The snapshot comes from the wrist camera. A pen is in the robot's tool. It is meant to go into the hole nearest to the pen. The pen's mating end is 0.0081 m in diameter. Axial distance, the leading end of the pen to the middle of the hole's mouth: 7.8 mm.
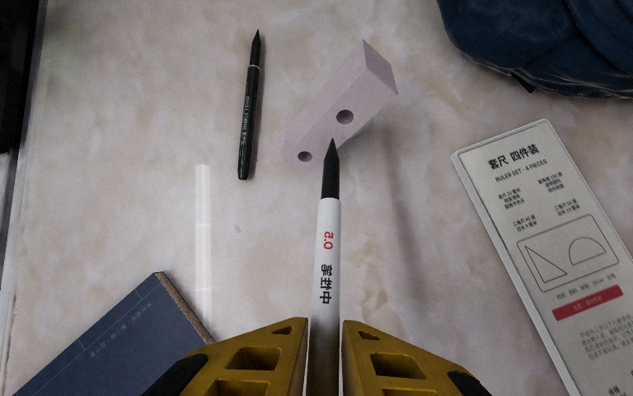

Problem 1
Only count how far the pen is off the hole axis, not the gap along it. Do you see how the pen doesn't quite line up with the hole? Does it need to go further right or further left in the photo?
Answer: It needs to go further right.
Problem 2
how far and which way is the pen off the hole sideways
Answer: 6.6 mm left
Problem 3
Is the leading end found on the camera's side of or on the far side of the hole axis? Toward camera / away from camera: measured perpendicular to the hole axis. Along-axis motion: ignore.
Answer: Far side
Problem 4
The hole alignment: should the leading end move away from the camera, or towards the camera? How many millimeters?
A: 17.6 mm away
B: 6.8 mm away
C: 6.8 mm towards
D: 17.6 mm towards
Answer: C
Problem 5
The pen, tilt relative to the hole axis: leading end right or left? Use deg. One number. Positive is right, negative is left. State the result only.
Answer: +2
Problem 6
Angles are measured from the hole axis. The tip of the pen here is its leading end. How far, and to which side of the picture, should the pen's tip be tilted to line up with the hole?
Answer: 2° to the left
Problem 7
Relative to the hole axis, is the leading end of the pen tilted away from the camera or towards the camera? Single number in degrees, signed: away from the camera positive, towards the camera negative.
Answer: -4
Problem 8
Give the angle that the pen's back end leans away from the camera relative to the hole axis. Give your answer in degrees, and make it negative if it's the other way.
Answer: +4
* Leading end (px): (332, 137)
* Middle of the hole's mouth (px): (345, 117)
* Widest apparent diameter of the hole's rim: 18 px
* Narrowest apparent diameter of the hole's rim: 15 px
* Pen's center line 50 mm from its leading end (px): (329, 224)
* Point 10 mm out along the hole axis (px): (345, 129)
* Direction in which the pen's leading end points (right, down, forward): [0.06, -0.85, 0.53]
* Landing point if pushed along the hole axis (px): (332, 128)
